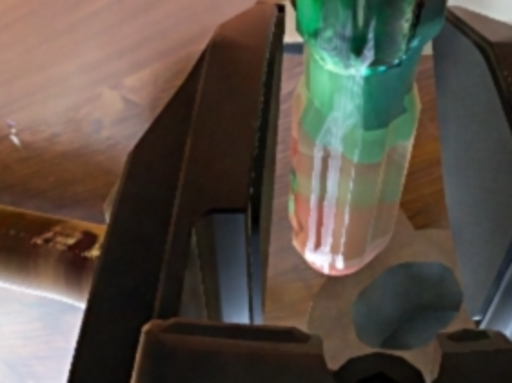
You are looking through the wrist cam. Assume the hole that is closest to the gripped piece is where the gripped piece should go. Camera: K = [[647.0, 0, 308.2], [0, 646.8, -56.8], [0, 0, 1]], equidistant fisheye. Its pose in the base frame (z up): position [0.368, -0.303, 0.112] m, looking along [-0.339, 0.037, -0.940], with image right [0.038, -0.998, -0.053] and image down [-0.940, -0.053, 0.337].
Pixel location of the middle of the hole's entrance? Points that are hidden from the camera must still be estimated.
[406, 304]
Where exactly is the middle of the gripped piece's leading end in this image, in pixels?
[337, 248]
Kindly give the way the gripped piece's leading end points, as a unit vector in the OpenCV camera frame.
[-0.05, 0.88, 0.48]
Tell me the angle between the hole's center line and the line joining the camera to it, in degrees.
40 degrees
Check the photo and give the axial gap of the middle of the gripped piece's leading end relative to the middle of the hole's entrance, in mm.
21 mm
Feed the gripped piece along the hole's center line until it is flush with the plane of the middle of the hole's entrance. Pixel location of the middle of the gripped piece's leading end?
[363, 301]
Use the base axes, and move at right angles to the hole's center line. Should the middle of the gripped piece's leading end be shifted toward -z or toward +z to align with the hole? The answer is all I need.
+z
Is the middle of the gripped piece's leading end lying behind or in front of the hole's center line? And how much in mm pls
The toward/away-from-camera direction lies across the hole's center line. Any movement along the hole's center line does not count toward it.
behind, 7 mm
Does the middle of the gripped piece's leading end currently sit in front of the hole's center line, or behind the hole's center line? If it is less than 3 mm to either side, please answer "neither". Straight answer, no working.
behind
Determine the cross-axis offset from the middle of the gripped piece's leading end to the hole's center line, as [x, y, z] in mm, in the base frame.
[3.9, -9.8, 3.8]
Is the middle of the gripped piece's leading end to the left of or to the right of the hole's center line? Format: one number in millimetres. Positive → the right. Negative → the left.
-9
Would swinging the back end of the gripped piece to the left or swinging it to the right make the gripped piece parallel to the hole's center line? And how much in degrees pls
left, 19 degrees
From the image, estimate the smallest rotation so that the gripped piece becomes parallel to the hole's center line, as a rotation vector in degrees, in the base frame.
[-3, 8, 23]
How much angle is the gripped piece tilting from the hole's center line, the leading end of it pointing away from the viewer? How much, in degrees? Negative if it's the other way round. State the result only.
16
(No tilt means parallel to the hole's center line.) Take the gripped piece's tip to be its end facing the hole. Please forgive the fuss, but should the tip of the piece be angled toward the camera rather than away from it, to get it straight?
Yes
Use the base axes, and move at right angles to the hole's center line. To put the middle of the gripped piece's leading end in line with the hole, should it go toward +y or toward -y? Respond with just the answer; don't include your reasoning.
-y
